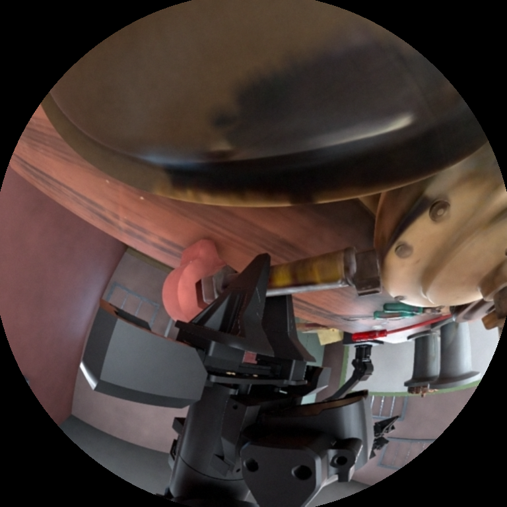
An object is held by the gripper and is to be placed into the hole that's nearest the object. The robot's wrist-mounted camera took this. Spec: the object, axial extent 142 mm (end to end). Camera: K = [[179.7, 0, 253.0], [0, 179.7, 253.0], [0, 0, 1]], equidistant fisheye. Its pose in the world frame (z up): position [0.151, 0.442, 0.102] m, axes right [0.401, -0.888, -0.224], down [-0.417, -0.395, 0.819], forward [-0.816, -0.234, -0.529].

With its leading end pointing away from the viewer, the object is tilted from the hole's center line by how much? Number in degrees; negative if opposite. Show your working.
If it were straight, the object would be seen about 35° from end-on
It's seen about 39° from end-on
Its tail end leans 39 - 35 = 4° away from the viewer, so its leading end points toward the viewer
So: -4

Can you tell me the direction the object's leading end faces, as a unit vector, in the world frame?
[-0.89, 0.45, 0.03]

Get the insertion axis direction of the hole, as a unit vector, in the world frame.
[-0.92, 0.39, 0.00]

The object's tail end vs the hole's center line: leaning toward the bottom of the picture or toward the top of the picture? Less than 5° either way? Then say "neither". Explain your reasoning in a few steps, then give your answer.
Leading end at (217, 288)
50 mm back along its center line: (256, 283)
If it were straight, that would be at (253, 283)
The difference has a component of 0.6 px toward the bottom of the picture
At about 1.25 px/mm, that's 0.6 / 1.25 = 0.5 mm
Its tail end leans asin(0.5 / 50) = 1° that way, so its leading end points toward the top of the picture
So: neither

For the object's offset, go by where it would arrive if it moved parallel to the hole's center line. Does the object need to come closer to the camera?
Yes.

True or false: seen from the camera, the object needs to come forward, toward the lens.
True

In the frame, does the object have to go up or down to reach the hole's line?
It has to go down in the frame.

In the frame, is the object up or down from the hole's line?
It's up from the line in the frame.

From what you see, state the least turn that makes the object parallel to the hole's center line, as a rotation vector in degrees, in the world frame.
[-1, -1, 4]

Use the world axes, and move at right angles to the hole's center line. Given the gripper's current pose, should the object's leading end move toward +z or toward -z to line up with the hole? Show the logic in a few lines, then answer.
Move toward the bottom of the picture ≈ 4.1 mm, along [-0.20, -0.48, 0.86]
Move away from the viewer ≈ -2.7 mm, along [-0.33, -0.79, -0.52]
z: 4.1 × 0.86 + -2.7 × -0.52 = 4.9 mm
So: +z

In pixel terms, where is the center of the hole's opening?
(213, 293)

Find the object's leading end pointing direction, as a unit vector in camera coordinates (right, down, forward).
[-0.76, 0.22, 0.61]

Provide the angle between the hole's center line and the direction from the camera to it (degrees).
33

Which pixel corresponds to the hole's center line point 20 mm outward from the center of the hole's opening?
(225, 292)

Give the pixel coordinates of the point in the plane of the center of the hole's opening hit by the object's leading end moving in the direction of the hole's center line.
(215, 289)
